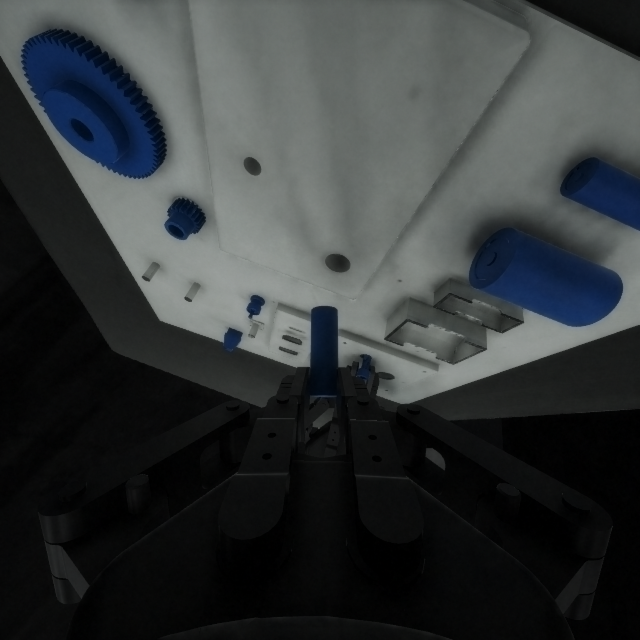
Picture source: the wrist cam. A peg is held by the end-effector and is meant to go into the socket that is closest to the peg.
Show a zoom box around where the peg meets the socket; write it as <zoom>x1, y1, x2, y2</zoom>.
<zoom>220, 240, 400, 420</zoom>
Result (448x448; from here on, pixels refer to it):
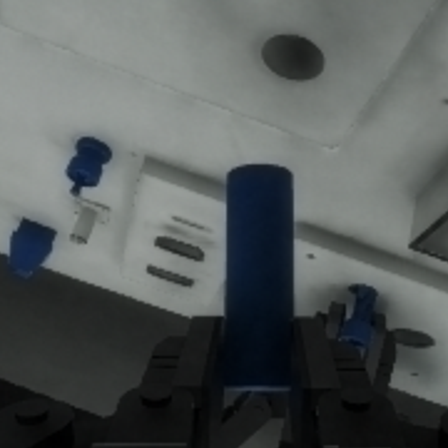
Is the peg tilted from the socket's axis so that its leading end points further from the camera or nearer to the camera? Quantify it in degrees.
12° nearer
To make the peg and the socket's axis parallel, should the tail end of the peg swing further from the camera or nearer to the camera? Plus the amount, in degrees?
12° nearer
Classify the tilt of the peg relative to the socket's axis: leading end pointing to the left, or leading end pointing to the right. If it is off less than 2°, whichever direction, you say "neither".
left
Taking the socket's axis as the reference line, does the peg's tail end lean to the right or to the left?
right
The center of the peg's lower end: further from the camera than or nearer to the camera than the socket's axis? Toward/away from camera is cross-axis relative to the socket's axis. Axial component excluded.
further
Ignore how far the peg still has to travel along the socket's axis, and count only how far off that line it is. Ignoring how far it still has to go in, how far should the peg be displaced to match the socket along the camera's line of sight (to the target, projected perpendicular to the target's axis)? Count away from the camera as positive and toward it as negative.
-4.5 mm
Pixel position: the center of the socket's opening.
[292, 58]
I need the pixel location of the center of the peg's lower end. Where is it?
[260, 173]
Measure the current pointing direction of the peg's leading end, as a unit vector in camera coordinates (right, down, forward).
[0.01, -0.96, 0.28]
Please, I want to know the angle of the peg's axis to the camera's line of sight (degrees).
71
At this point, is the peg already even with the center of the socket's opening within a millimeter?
no
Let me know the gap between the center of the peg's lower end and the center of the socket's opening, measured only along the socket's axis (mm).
33.6
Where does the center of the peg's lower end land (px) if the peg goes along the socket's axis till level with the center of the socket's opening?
[291, 70]
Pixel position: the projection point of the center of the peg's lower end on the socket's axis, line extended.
[260, 163]
